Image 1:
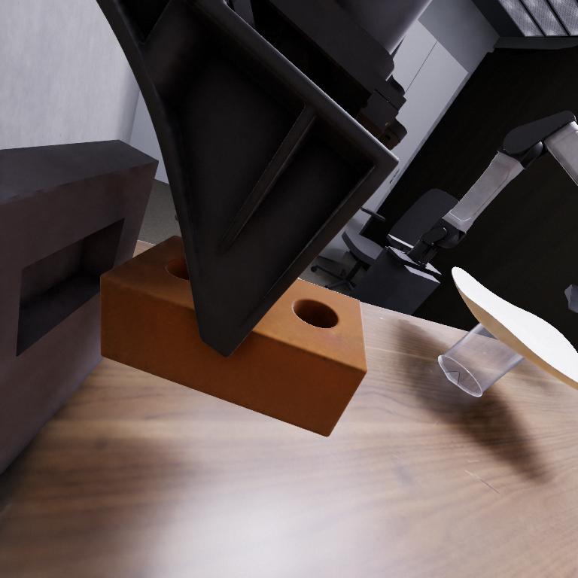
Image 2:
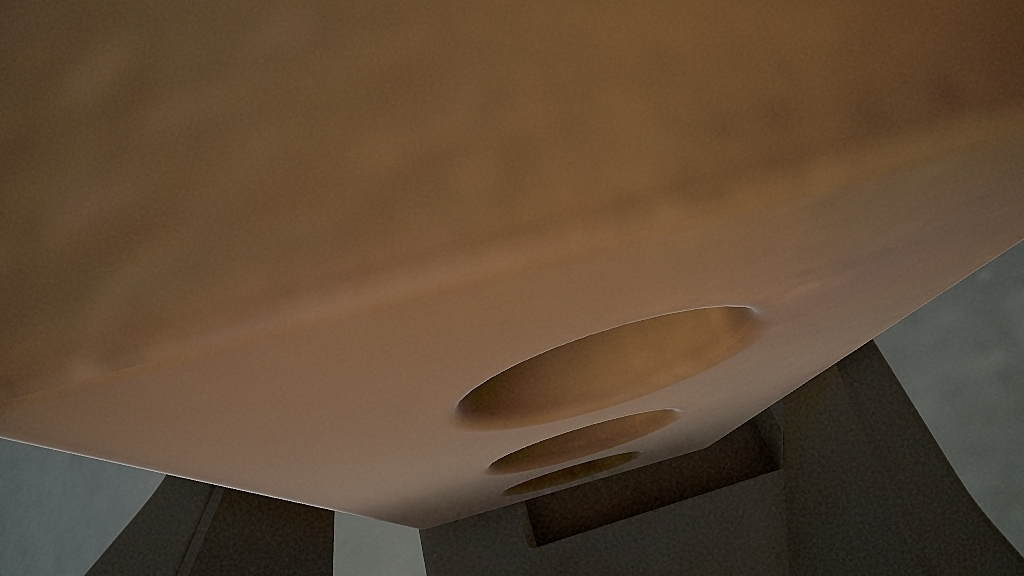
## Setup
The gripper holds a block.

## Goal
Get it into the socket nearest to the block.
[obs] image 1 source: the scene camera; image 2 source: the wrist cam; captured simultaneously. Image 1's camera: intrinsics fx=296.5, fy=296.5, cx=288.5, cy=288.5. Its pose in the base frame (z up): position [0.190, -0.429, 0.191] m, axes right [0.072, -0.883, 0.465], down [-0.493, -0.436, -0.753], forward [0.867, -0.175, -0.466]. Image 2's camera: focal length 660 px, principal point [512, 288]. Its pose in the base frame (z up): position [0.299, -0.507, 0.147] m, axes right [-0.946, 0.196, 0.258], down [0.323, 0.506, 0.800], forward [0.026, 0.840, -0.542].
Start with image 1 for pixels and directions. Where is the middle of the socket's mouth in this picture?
[77, 278]

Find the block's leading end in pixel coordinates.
[140, 288]

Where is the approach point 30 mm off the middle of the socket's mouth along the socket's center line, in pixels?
[149, 310]

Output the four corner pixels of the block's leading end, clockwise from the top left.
[97, 275], [174, 233], [166, 296], [98, 356]

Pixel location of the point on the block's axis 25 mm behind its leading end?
[191, 306]

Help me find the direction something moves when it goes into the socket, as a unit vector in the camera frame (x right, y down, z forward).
[-0.88, -0.44, -0.17]

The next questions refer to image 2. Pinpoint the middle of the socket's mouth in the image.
[627, 414]

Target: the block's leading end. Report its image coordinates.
[536, 385]

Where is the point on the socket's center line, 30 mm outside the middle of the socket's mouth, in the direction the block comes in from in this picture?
[618, 353]

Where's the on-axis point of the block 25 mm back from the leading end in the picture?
[535, 346]

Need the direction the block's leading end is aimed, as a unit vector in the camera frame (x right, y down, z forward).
[0.04, 0.38, 0.93]

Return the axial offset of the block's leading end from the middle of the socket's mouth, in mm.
19.0

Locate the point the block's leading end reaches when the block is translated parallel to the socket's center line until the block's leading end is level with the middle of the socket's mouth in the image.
[551, 419]

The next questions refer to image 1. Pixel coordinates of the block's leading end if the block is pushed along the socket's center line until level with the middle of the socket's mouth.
[99, 270]

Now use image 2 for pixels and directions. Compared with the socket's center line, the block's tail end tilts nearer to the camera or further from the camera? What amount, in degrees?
11° nearer

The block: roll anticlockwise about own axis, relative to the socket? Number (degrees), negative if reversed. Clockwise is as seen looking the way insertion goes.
-1

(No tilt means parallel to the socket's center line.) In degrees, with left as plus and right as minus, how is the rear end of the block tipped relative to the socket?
-7°

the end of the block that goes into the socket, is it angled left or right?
left

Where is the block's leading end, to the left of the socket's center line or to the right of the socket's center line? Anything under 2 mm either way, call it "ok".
Left

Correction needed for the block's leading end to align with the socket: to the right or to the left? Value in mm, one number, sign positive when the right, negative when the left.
+15.7
